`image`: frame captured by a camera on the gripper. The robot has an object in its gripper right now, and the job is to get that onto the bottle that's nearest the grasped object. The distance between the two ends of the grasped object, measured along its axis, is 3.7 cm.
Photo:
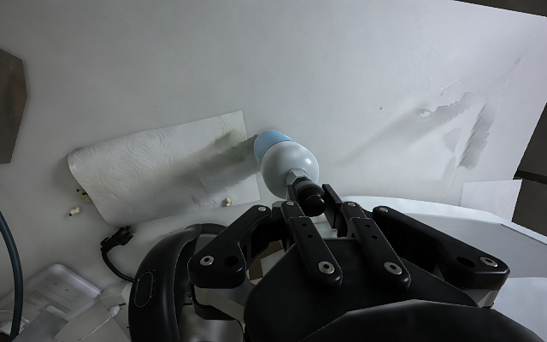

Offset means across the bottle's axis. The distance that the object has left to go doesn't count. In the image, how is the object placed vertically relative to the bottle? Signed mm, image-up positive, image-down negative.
-6 mm

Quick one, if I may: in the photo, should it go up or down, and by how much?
Up, 6 mm

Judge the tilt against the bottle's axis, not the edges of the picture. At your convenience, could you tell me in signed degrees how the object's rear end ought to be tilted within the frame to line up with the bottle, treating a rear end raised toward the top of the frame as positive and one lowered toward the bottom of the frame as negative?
-12.8°

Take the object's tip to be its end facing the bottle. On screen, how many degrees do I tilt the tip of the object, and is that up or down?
12.8°, up

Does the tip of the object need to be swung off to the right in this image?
No.

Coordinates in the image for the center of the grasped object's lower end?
[306, 195]

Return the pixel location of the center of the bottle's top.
[301, 186]

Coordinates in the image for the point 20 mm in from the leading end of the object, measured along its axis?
[310, 201]

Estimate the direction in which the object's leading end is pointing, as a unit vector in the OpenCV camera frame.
[-0.02, -0.10, 1.00]

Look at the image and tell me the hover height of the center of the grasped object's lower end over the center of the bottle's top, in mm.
7

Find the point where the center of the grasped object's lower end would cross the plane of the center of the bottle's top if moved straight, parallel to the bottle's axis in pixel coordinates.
[303, 192]
